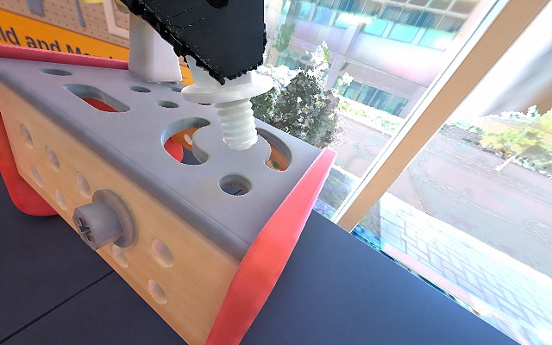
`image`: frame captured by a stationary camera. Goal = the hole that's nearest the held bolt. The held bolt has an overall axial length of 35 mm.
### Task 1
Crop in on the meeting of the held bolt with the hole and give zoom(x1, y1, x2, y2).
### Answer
zoom(130, 20, 330, 220)
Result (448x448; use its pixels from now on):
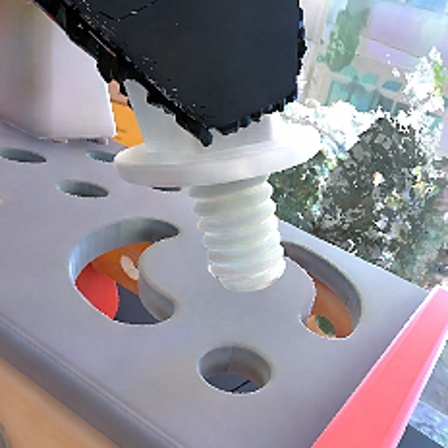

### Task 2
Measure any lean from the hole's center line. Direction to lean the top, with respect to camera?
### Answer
Away from the camera.

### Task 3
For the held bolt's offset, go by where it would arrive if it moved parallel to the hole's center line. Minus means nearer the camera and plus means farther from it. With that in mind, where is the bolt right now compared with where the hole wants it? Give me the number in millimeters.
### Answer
+8.1 mm

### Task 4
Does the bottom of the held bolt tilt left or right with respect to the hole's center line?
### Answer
right

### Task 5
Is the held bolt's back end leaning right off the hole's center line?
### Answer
no
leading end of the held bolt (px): (253, 277)
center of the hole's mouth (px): (236, 367)
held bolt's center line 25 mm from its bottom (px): (223, 146)
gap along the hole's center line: 18.1 mm
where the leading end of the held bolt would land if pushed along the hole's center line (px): (239, 345)
